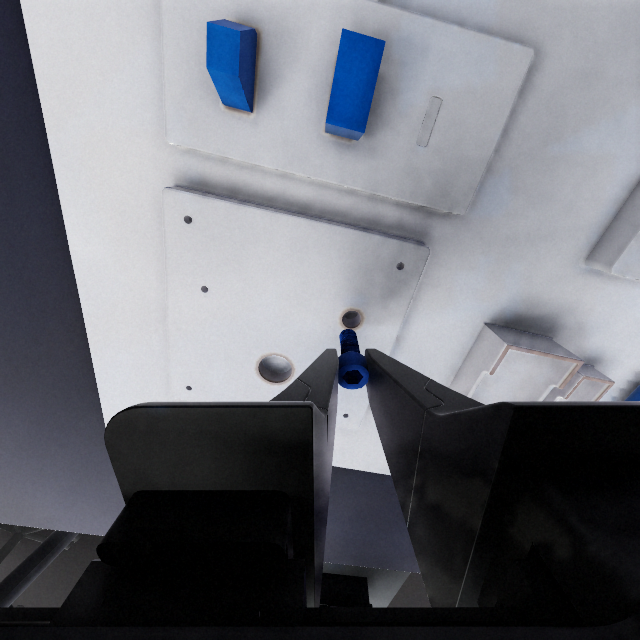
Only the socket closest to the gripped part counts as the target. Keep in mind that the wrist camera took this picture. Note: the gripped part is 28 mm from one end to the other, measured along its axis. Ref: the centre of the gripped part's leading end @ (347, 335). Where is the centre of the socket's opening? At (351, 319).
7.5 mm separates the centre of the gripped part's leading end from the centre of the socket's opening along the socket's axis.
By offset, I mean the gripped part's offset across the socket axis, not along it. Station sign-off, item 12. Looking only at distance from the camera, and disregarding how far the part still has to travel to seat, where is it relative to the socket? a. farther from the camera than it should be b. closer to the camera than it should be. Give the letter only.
a

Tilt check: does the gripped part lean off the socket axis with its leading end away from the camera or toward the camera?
toward

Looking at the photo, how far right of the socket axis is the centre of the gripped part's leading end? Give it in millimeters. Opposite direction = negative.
-2.8

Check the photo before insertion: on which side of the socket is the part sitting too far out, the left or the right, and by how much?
The left, 2.8 mm
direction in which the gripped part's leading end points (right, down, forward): [0.02, -0.50, 0.87]
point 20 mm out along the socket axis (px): (355, 341)
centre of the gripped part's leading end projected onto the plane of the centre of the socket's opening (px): (346, 327)
